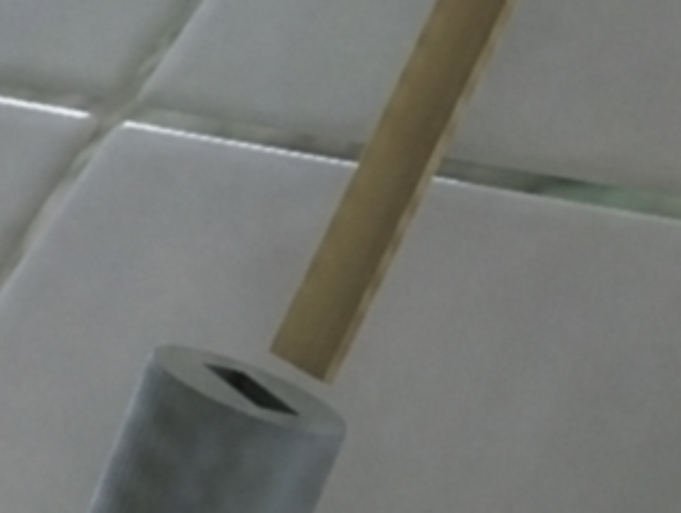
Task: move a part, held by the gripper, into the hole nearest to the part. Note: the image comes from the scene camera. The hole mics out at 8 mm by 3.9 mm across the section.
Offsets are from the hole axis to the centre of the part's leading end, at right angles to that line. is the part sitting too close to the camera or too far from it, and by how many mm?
too close to the camera, 2.7 mm
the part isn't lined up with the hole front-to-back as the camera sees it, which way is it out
forward, toward the camera
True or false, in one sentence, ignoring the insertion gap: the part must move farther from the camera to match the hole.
True, it must move farther from the camera.
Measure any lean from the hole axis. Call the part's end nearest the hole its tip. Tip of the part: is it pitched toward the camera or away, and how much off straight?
Toward, 6°
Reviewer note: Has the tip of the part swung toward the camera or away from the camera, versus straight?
The tip has swung 6° toward the camera.
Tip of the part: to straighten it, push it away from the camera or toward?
Away
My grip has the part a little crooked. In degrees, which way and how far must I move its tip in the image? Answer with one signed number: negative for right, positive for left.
-3°
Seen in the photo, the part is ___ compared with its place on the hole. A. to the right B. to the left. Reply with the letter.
A
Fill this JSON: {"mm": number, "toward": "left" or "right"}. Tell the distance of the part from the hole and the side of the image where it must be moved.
{"mm": 2.6, "toward": "left"}
